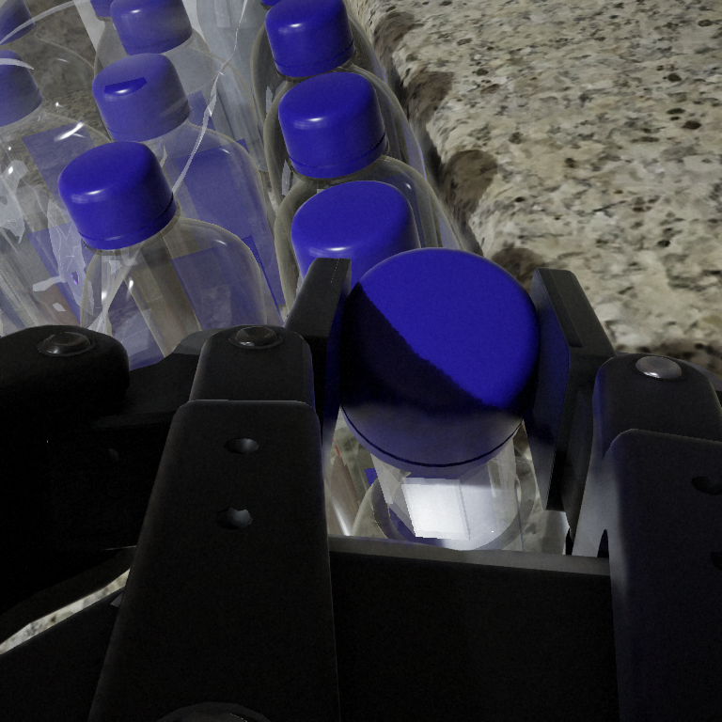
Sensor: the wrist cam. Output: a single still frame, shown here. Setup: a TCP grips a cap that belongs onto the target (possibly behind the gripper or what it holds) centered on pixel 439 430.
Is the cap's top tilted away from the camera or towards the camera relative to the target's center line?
Towards
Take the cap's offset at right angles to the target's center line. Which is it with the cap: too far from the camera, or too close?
Too close to the camera, 3 mm.
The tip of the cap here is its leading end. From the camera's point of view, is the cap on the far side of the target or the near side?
The near side
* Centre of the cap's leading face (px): x=431, y=388
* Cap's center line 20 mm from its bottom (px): x=441, y=319
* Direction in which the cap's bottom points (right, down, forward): [0.01, 0.52, 0.85]
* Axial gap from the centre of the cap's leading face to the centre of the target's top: 14 mm
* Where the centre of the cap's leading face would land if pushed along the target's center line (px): x=443, y=442
